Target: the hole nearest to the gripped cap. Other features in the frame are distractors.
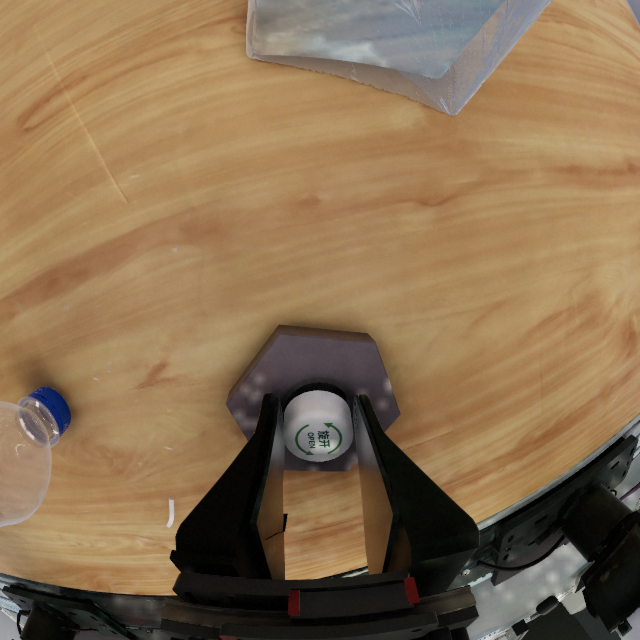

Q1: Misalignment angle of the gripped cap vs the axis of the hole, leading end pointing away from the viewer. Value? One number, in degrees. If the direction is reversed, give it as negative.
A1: -6.3

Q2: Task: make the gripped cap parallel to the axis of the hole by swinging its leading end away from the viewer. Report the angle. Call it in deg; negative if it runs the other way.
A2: +6.3

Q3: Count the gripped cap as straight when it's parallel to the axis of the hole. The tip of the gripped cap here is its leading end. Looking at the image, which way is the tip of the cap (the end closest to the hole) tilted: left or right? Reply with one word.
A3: right

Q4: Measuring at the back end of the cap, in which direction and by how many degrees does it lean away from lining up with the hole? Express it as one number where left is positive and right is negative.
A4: +7.0°

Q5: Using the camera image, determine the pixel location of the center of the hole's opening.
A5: (317, 412)

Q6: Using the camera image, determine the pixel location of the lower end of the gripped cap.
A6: (317, 417)

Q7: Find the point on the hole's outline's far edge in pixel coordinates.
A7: (324, 438)

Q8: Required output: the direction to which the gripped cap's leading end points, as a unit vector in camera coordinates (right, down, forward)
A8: [-0.04, -0.38, 0.93]

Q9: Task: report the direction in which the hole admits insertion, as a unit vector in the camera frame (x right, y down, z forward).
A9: [-0.14, -0.25, 0.96]

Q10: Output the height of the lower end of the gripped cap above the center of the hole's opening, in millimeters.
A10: 4.7

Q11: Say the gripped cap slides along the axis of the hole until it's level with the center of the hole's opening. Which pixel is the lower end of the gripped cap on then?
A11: (316, 412)

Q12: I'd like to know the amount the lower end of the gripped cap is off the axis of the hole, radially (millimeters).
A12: 0.6
